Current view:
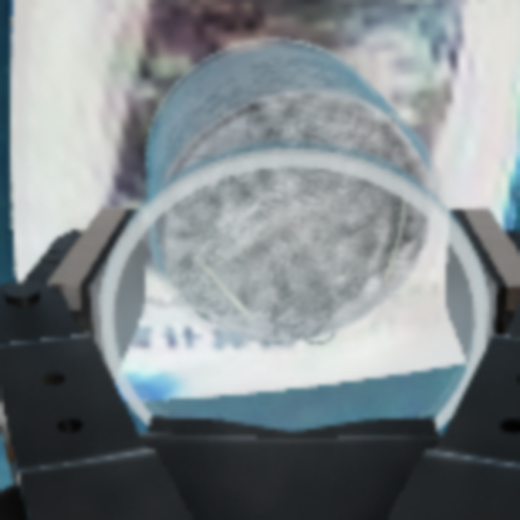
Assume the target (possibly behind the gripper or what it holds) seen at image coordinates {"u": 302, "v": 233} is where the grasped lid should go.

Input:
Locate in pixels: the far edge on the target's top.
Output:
[345, 346]
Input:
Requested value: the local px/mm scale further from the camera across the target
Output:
4.5
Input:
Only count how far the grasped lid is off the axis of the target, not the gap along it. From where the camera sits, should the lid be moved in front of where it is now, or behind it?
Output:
behind
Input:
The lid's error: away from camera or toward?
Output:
Toward the camera.
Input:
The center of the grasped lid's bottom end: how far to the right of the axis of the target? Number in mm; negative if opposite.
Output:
-6.6
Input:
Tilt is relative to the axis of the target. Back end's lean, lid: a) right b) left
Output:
b
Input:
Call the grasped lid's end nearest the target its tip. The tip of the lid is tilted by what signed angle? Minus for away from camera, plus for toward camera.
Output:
-9°
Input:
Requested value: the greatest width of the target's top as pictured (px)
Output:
303
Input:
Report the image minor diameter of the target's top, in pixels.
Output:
261
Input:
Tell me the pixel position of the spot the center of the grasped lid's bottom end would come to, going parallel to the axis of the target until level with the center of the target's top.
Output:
[266, 235]
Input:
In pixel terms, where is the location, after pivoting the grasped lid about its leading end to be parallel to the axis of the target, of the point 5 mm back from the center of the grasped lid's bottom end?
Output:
[300, 332]
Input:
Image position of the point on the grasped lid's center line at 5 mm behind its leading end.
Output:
[293, 330]
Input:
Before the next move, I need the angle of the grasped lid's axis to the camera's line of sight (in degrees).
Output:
27
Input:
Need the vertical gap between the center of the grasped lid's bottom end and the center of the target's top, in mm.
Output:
28.8
